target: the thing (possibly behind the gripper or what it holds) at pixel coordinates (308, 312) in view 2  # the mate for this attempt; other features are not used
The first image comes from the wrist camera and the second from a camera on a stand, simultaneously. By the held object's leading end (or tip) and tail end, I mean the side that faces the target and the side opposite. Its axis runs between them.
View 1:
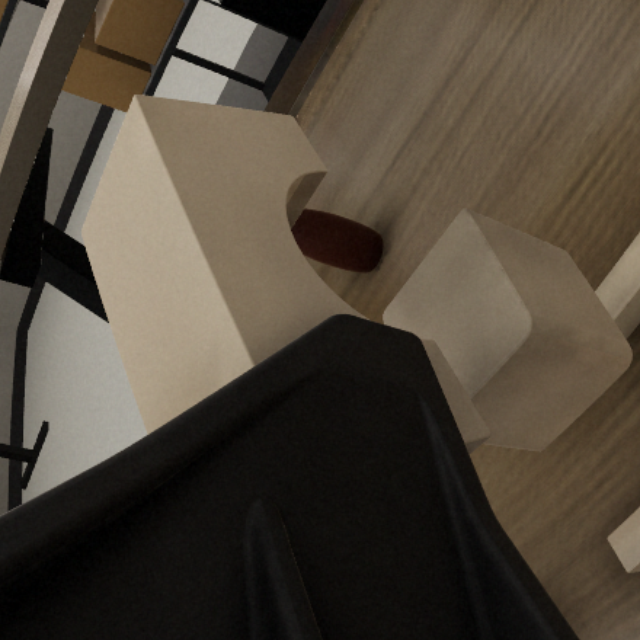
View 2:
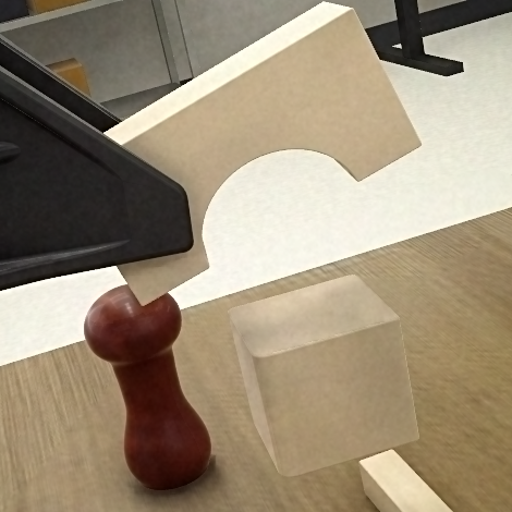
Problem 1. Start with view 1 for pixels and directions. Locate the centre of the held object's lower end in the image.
(331, 315)
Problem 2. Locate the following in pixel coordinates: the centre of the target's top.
(447, 319)
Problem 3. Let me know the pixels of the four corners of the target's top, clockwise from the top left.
(463, 204), (537, 327), (428, 440), (378, 313)
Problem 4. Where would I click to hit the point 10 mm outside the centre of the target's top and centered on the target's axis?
(402, 306)
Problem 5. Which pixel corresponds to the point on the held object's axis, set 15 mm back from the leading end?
(249, 320)
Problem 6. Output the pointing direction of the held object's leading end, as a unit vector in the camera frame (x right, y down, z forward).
[0.79, 0.01, 0.62]
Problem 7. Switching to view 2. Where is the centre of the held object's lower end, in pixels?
(271, 210)
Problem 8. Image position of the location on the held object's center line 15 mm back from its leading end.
(234, 147)
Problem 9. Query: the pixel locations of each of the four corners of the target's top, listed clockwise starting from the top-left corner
(225, 308), (356, 271), (400, 316), (253, 359)
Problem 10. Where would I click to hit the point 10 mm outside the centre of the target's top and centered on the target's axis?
(299, 269)
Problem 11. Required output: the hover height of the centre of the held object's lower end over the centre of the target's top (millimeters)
23
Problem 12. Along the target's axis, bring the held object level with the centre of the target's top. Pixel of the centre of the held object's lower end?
(292, 310)
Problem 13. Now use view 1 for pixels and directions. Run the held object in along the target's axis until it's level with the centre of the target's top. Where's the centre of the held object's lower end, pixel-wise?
(441, 343)
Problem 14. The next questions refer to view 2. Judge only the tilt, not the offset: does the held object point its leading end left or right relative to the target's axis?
Right
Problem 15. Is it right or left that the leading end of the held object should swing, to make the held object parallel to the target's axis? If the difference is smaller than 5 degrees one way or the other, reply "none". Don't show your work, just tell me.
Left
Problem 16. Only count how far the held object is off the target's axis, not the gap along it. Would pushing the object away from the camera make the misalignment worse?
Yes
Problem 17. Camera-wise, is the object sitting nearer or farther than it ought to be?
farther
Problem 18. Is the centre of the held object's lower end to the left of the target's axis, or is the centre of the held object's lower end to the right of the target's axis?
Left
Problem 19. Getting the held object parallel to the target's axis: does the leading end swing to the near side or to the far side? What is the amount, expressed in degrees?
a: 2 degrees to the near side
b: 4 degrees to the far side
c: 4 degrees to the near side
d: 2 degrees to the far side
d
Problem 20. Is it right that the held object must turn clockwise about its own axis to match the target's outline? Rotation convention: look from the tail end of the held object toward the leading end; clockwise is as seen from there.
No
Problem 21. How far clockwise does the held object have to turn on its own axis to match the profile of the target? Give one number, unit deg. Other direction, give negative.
-5
